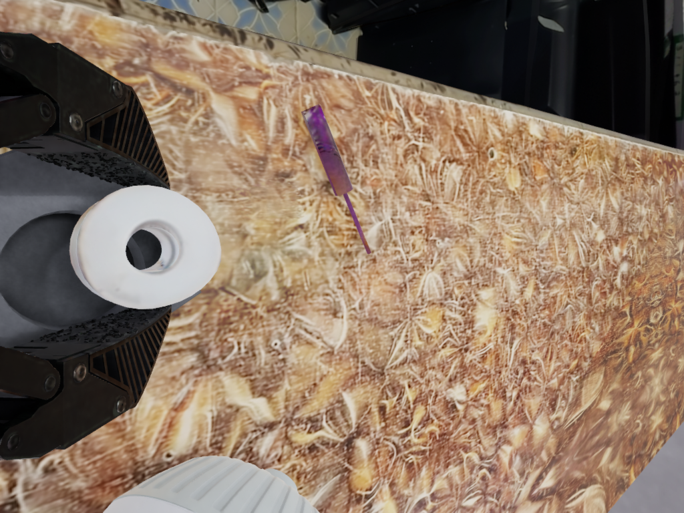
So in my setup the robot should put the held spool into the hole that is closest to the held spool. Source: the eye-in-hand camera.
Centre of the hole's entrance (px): (78, 272)
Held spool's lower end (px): (139, 250)
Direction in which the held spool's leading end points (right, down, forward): [-0.58, -0.01, 0.81]

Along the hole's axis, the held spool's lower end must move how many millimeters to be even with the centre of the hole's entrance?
Unclear from nearly end-on: probably 0 to 19 mm. A side view would settle it.
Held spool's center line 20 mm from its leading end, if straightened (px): (153, 250)
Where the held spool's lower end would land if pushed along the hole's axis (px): (137, 250)

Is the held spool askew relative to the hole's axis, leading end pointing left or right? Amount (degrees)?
4° right

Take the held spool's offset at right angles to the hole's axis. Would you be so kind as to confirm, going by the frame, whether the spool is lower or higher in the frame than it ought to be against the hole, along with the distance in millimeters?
Higher, 9.5 mm

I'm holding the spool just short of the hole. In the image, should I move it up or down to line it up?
down
